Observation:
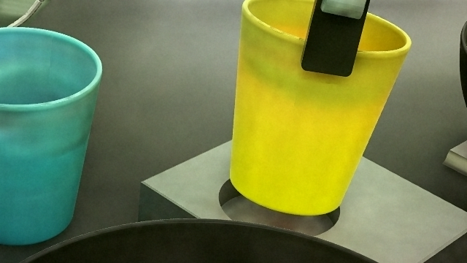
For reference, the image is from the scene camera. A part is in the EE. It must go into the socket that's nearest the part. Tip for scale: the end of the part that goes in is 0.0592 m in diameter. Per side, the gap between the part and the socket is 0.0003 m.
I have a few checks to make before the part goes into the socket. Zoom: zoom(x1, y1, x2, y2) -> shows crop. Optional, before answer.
zoom(150, 23, 390, 263)
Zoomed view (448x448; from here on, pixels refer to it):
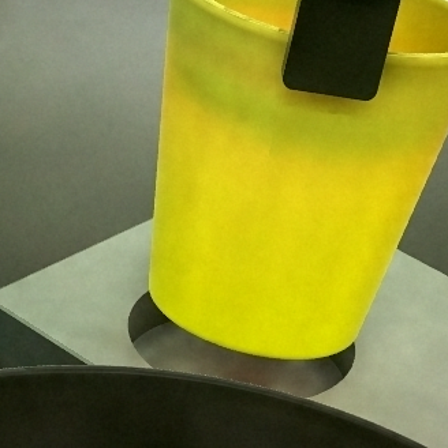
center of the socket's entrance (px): (241,335)
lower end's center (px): (252,311)
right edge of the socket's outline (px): (356,353)
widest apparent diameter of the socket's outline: 229 px
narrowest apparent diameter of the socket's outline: 126 px
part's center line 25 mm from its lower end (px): (273,224)
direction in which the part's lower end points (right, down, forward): [-0.20, 0.91, 0.37]
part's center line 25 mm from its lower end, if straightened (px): (264,229)
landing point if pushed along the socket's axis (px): (249,330)
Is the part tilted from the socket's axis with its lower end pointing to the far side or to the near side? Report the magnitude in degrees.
8.7° to the near side
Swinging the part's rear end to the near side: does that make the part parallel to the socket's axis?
yes
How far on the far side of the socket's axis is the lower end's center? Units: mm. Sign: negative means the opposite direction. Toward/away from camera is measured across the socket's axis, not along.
2.5
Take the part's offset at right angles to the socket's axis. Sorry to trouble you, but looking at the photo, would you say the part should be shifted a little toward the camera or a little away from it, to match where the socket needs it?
toward
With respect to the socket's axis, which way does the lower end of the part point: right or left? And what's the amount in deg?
4.5° left
